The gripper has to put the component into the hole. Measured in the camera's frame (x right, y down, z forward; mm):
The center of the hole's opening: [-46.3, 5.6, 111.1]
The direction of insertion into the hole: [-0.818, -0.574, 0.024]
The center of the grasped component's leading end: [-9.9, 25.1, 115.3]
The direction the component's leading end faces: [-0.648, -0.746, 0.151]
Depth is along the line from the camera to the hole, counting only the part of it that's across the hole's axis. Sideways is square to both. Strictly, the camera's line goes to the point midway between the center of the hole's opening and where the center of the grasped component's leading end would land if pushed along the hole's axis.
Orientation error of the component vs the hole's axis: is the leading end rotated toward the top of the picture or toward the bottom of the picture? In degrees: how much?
15° up
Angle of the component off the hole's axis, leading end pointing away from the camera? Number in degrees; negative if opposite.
4
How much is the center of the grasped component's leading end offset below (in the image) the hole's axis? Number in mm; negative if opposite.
-6.1
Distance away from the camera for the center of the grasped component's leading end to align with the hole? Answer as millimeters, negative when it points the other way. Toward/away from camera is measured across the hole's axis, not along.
-3.8
